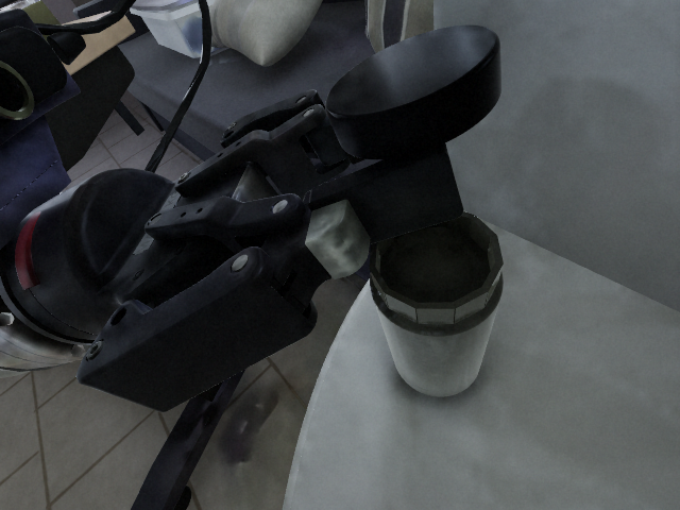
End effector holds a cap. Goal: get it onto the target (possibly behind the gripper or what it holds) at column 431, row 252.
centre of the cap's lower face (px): [412, 110]
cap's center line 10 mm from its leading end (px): [404, 75]
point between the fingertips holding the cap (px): [449, 129]
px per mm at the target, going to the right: 3.4
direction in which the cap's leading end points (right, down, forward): [0.38, 0.63, 0.68]
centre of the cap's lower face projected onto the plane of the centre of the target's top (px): [418, 190]
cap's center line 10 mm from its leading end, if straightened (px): [410, 74]
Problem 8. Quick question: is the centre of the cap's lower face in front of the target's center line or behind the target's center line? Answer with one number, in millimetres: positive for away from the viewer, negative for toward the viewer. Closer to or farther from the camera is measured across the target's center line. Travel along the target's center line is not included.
28.0
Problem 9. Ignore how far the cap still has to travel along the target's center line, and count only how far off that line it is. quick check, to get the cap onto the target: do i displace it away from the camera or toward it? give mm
toward the camera, 28.0 mm
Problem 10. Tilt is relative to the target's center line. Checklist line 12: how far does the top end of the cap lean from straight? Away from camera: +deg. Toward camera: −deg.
4°
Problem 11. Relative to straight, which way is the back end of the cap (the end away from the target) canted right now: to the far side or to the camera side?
Far side
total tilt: 10°
